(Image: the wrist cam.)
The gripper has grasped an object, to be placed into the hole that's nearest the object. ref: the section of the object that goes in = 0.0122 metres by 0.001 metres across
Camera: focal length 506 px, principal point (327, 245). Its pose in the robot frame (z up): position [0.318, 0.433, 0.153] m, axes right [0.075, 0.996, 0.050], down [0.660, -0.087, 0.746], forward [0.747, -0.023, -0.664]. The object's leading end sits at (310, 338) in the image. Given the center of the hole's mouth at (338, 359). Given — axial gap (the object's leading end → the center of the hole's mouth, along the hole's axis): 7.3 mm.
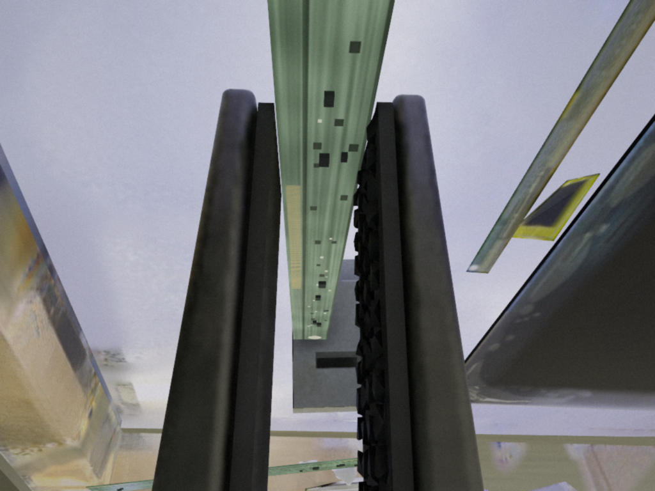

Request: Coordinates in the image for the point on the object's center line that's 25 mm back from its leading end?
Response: (311, 320)
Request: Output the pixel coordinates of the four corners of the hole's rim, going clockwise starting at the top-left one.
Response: (315, 352), (361, 351), (362, 367), (316, 368)
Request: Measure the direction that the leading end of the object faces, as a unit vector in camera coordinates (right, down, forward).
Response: [-0.05, 0.39, 0.92]
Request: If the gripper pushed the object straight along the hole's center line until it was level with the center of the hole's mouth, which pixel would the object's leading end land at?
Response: (309, 342)
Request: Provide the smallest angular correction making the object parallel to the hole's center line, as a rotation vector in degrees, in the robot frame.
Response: [0, 1, -1]
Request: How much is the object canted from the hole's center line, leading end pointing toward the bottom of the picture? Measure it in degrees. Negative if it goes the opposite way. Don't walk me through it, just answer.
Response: +1.0
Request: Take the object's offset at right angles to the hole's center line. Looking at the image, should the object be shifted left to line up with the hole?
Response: No
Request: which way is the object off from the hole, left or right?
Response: left
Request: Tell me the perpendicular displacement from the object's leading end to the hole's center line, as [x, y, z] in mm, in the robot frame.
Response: [3.5, 10.3, 6.3]
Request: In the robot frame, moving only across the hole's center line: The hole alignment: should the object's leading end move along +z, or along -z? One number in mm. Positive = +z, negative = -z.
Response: +6
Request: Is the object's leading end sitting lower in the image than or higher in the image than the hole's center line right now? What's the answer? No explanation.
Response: higher
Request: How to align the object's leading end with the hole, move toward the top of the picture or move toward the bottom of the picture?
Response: down
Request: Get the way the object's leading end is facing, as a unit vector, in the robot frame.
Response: [0.94, -0.10, -0.32]
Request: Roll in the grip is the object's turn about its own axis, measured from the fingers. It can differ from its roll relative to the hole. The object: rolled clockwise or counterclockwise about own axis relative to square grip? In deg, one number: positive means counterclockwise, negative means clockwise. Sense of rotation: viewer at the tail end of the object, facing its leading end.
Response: +0.5
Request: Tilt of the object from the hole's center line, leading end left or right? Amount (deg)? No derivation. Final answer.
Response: 0.9 degrees right
